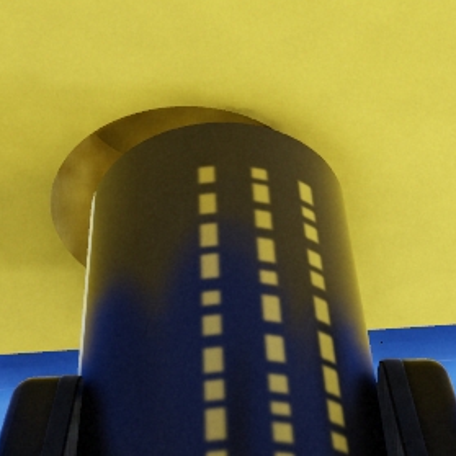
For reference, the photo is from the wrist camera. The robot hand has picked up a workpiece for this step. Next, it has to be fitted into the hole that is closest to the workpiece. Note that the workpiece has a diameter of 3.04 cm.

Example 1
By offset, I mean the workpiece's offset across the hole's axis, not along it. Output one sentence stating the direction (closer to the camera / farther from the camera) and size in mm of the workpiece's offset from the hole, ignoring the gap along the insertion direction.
The workpiece is 4.1 mm closer to the camera.

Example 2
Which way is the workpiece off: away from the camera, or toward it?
toward

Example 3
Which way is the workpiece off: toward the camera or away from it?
Toward the camera, 4.1 mm.

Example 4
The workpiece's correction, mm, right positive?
-4.0 mm

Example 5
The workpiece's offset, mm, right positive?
4.0 mm
